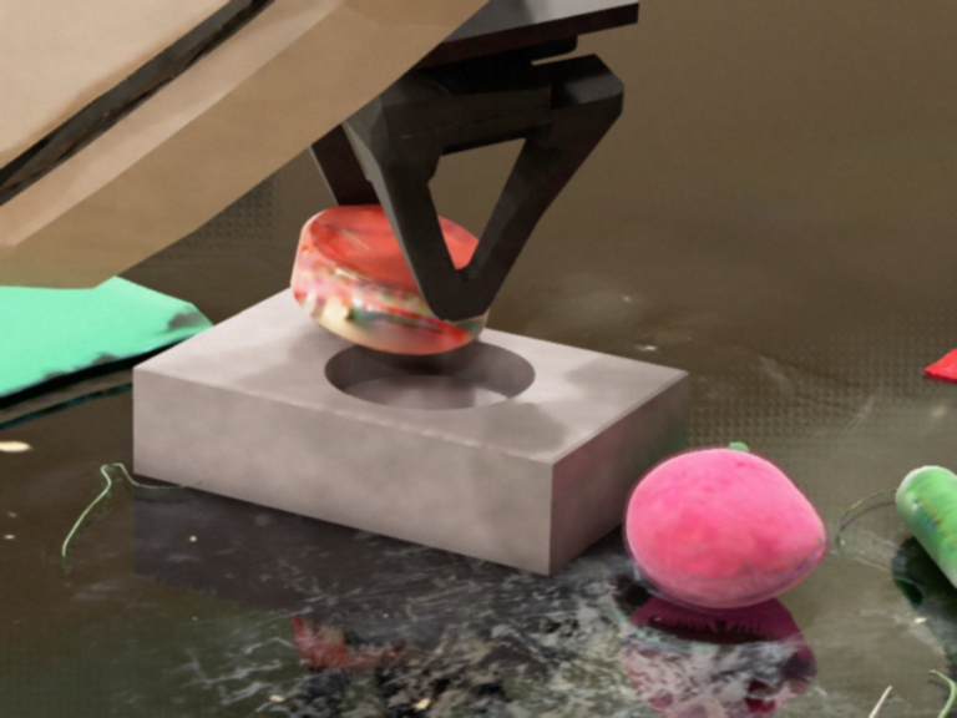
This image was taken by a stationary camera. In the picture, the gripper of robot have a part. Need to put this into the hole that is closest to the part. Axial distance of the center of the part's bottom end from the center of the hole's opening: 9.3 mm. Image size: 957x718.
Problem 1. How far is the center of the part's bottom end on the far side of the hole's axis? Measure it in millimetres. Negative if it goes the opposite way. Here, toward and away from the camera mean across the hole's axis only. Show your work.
Leading end at (387, 306), hole at (429, 371)
Gap along the axis ≈ 9.3 mm
Pushed straight in, it lands at (386, 339)
Its miss has a component of 31.1 px away from the camera
Scale that way ≈ 1.32 px/mm
Offset = 31.1 / 1.32 = 23.6 mm
=> 23.6

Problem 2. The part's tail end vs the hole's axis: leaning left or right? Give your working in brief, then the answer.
Leading end at (387, 306)
10 mm back along its center line: (394, 273)
If it were straight, that would be at (388, 270)
The difference has a component of 6.9 px right
At about 3.82 px/mm, that's 6.9 / 3.82 = 1.8 mm
Its tail end leans asin(1.8 / 10) = 10° that way, so its leading end points left
=> Right

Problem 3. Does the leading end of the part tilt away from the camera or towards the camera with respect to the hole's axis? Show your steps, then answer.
If it were straight, the part would be seen about 71° from end-on
It's seen about 62° from end-on
Its tail end leans 71 - 62 = 9° towards the camera, so its leading end points away from the camera
=> Away

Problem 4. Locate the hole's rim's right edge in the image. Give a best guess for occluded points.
(535, 374)

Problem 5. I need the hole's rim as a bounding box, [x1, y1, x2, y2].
[324, 336, 534, 409]

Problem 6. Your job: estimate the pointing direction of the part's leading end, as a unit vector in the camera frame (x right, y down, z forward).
[-0.21, 0.85, 0.48]

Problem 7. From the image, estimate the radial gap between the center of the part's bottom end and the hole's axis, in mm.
26.2 mm
